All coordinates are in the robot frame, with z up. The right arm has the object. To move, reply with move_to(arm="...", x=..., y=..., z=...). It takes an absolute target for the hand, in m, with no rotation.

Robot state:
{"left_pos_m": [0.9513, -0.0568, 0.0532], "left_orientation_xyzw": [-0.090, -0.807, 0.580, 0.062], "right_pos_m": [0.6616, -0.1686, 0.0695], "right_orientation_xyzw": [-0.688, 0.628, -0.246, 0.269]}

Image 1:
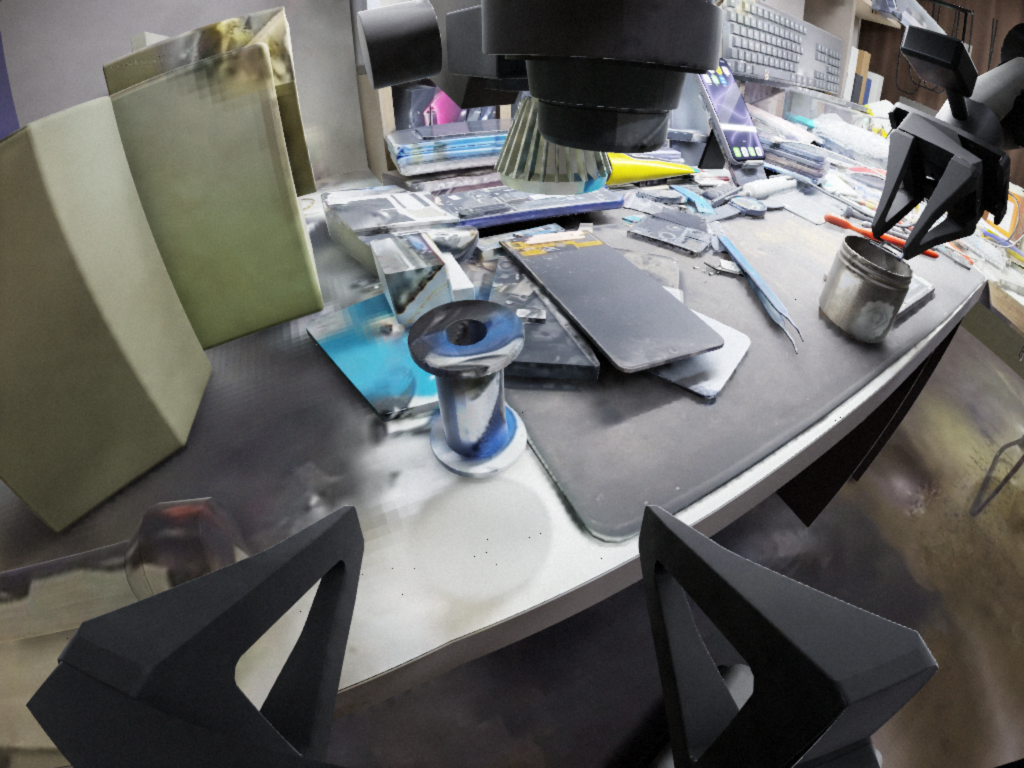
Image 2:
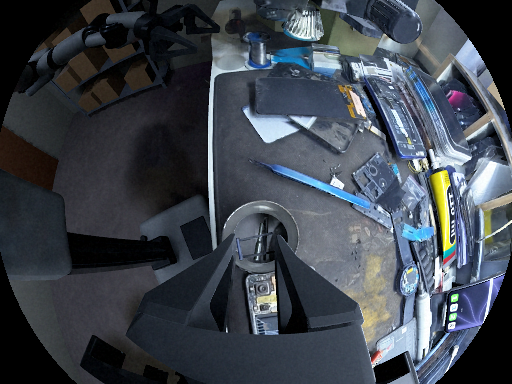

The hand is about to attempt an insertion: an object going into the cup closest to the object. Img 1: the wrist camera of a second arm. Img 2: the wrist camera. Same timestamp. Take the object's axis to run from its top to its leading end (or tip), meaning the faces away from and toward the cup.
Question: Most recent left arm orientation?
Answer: [-0.090, -0.807, 0.580, 0.062]
